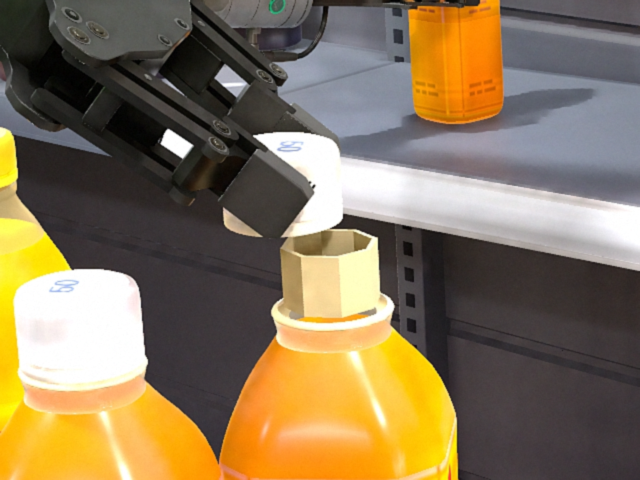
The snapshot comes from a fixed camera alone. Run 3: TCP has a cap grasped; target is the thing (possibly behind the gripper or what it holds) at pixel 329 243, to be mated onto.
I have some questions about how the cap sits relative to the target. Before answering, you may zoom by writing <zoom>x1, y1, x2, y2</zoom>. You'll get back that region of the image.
<zoom>90, 20, 410, 340</zoom>
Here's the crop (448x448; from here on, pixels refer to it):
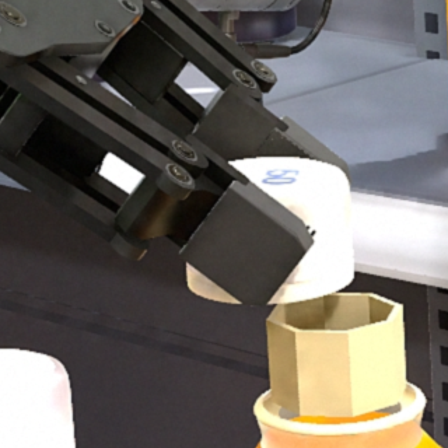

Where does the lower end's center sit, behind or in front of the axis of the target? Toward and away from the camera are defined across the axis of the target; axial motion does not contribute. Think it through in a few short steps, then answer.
Lower end at (270, 279), target at (334, 312)
Gap along the axis ≈ 5.6 mm
Pushed straight on, it lands at (272, 306)
Its miss has a component of 9.2 px away from the viewer
Scale that way ≈ 1.55 px/mm
Offset = 9.2 / 1.55 = 5.9 mm
Answer: Behind

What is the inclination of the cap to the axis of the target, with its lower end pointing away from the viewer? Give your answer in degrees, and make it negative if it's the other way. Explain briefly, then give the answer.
Lower end at (270, 279)
20 mm back along its center line: (265, 180)
If it were straight, that would be at (264, 179)
The difference has a component of 0.4 px toward the viewer
At about 1.37 px/mm, that's 0.4 / 1.37 = 0.3 mm
Its rear end leans asin(0.3 / 20) = 1° that way, so its lower end points away from the viewer
Answer: 1

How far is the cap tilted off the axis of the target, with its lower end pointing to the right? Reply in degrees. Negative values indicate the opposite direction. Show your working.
Lower end at (270, 279)
20 mm back along its center line: (265, 180)
If it were straight, that would be at (264, 179)
The difference has a component of 0.5 px to the right
At about 5.22 px/mm, that's 0.5 / 5.22 = 0.1 mm
Its rear end leans asin(0.1 / 20) = 0° that way
Answer: 0

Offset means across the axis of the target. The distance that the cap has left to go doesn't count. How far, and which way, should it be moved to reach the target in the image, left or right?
11.9 mm right

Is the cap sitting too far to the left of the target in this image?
Yes
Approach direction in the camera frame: [0.05, 0.95, 0.30]
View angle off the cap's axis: 72°
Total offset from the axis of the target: 13.3 mm
